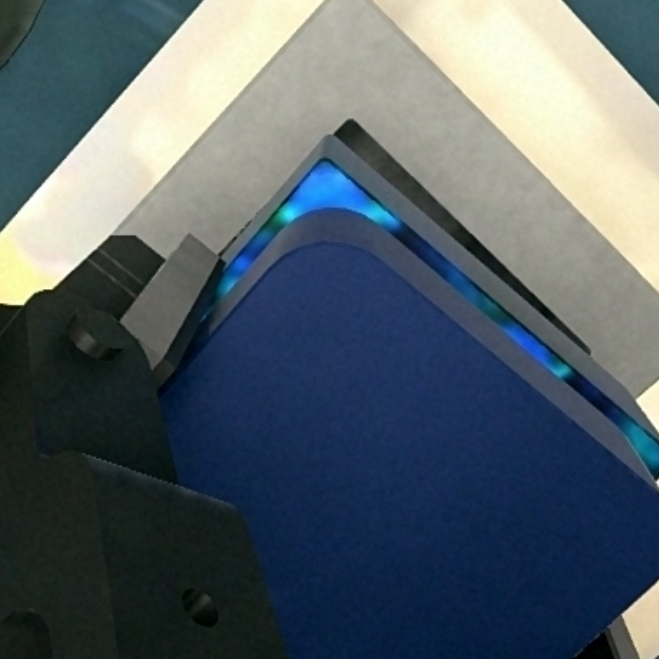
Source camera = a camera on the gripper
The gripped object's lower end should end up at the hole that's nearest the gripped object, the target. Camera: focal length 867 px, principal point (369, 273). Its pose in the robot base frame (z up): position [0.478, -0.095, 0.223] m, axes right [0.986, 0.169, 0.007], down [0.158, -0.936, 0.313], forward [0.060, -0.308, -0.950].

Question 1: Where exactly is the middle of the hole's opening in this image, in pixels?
(355, 356)

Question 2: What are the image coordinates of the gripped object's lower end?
(351, 408)

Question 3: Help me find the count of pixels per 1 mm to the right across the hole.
5.1

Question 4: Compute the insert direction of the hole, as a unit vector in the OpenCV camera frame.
[-0.01, -0.31, 0.95]

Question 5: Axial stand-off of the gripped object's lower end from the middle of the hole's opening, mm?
29.2 mm

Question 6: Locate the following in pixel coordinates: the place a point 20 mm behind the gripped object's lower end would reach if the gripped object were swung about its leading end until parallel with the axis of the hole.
(349, 474)

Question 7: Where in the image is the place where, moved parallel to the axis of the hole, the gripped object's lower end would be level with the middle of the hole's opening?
(353, 338)

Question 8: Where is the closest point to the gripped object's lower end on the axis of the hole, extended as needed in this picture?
(353, 428)

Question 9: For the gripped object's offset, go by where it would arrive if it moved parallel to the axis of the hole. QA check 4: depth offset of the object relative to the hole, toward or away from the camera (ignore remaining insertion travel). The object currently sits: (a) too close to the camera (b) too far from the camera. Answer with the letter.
a

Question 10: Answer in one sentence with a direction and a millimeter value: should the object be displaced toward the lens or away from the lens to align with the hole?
It should be displaced 3.6 mm away from the lens.

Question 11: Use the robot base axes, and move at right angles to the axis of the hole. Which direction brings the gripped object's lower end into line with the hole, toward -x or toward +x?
+x

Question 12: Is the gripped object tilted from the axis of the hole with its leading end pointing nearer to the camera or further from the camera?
Further

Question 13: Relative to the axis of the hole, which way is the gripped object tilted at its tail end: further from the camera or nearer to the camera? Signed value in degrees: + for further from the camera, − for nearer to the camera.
-2

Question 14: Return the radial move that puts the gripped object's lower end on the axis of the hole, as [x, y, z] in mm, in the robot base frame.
[0.9, -3.6, 0.0]

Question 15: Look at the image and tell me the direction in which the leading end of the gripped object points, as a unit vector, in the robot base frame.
[0.00, -0.03, -1.00]

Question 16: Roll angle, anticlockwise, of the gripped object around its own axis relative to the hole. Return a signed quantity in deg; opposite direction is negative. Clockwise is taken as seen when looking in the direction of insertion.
3

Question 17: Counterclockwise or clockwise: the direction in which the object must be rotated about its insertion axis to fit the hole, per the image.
clockwise

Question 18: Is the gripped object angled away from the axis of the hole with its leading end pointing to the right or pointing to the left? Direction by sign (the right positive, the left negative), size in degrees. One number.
-1

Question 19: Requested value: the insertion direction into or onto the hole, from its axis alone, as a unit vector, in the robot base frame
[0.00, 0.00, -1.00]

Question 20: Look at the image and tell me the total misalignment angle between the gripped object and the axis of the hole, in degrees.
2°
